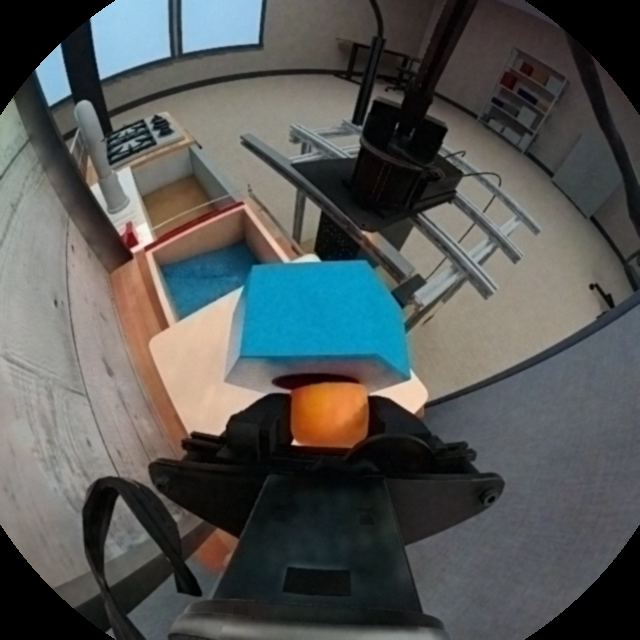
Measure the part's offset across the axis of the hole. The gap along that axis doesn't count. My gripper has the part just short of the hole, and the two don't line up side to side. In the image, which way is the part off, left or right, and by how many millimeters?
Right, 6 mm

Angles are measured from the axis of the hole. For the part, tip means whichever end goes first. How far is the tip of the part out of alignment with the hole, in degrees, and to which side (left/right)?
3 degrees, left

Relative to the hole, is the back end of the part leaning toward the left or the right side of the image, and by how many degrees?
Toward the right side, 3 degrees

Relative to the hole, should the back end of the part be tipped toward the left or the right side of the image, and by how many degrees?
Toward the left side, 3 degrees
